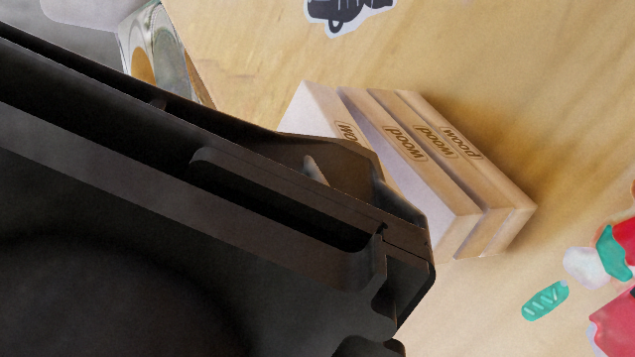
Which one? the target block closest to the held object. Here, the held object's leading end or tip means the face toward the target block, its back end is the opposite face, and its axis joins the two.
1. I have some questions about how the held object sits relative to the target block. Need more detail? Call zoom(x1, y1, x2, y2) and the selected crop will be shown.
zoom(220, 0, 570, 350)
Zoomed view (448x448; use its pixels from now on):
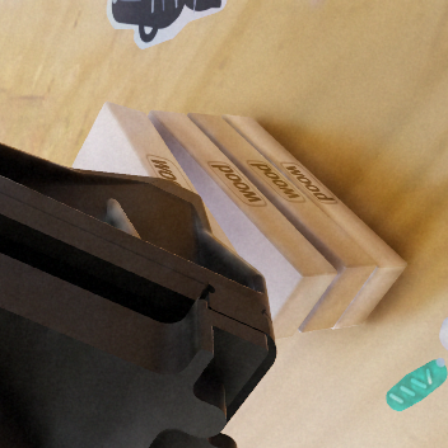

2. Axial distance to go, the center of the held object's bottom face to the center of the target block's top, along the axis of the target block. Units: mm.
10 mm

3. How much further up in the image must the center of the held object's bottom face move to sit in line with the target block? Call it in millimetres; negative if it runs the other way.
0

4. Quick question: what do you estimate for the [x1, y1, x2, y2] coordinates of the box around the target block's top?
[117, 106, 305, 346]

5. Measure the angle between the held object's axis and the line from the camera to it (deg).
55.1°

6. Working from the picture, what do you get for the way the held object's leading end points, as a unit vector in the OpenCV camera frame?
[0.84, 0.17, 0.52]

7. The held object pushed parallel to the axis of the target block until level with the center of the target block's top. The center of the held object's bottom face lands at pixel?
[198, 219]

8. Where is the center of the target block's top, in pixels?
[198, 217]

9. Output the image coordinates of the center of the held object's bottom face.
[171, 219]

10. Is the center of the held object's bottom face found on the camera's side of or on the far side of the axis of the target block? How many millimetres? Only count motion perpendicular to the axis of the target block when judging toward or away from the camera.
0 mm

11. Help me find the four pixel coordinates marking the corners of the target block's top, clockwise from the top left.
[149, 106], [305, 274], [256, 346], [117, 173]

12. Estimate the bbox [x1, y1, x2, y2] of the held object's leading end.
[110, 111, 256, 350]

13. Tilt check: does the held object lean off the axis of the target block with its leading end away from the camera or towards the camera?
towards
